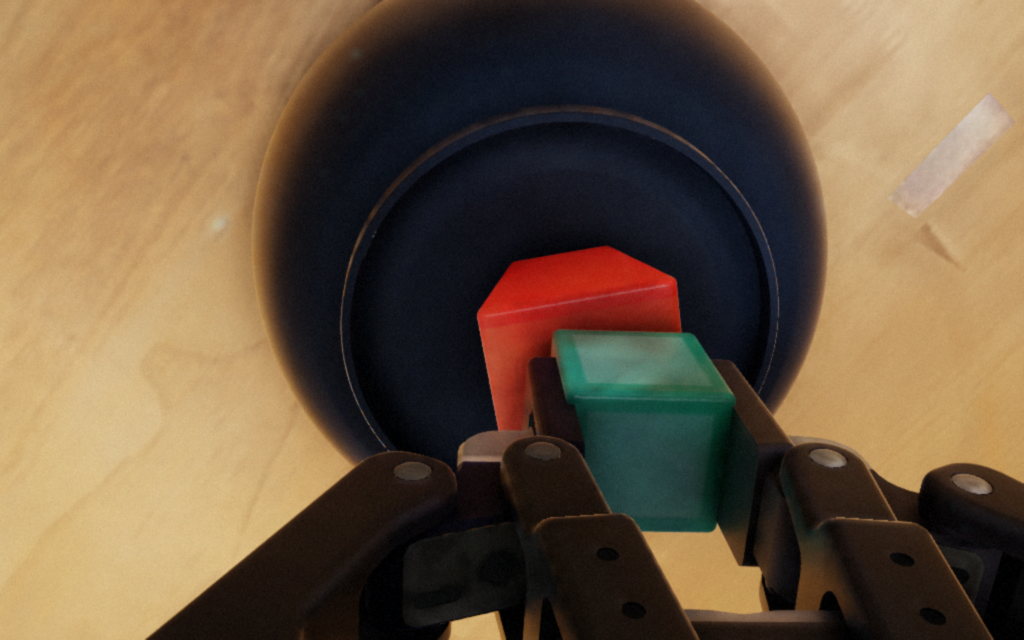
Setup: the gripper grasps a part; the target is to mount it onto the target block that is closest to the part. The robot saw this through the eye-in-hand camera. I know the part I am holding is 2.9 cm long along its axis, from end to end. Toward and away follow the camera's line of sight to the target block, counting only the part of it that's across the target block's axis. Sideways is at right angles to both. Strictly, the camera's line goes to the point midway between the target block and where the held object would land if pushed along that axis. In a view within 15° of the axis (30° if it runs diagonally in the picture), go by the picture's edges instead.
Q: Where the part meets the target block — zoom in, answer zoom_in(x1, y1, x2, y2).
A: zoom_in(340, 110, 870, 640)
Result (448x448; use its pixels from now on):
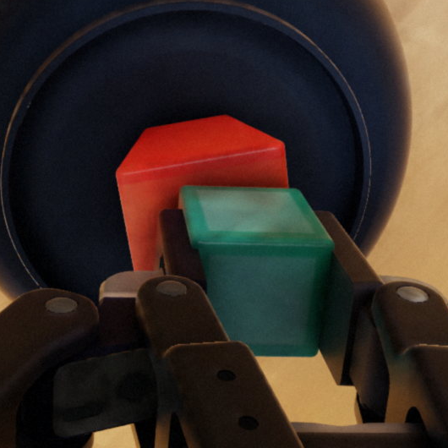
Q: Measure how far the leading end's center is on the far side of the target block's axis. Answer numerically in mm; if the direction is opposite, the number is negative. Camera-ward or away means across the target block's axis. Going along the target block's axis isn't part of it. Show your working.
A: Leading end at (234, 238), target block at (210, 230)
Gap along the axis ≈ 2.1 mm
Pushed straight on, it lands at (233, 234)
Its miss has a component of 11.5 px further from the camera
Scale that way ≈ 3.72 px/mm
Offset = 11.5 / 3.72 = 3.1 mm
Final answer: +3.1
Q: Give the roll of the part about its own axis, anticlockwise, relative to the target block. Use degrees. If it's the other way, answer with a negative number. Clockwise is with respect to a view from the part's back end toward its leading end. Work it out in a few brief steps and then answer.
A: Across its leading end, its midline runs from (175, 237) to (293, 240)
Matched to the target block, that would run from (176, 248) to (293, 228)
So it's rolled about 12° clockwise
Final answer: -12
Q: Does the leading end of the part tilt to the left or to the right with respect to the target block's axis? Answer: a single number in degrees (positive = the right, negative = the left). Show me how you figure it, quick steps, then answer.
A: Leading end at (234, 238)
20 mm back along its center line: (249, 278)
If it were straight, that would be at (251, 279)
The difference has a component of 1.1 px to the left
At about 4.7 px/mm, that's 1.1 / 4.7 = 0.2 mm
Its back end leans asin(0.2 / 20) = 1° that way, so its leading end points to the right
Final answer: +1
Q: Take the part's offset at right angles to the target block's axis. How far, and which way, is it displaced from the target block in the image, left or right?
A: 4.8 mm right
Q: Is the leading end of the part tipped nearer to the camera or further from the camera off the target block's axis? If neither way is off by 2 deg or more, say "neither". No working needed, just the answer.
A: neither
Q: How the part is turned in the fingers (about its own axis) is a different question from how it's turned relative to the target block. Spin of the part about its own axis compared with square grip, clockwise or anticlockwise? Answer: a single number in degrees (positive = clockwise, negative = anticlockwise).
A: -1
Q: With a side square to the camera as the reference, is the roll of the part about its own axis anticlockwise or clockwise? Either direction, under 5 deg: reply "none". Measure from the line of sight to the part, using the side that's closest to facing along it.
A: clockwise
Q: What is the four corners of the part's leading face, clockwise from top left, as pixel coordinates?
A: (179, 183), (300, 187), (287, 290), (171, 287)
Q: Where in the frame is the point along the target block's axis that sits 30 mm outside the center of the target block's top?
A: (232, 293)
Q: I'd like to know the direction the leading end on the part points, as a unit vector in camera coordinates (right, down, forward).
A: [-0.05, -0.35, 0.93]
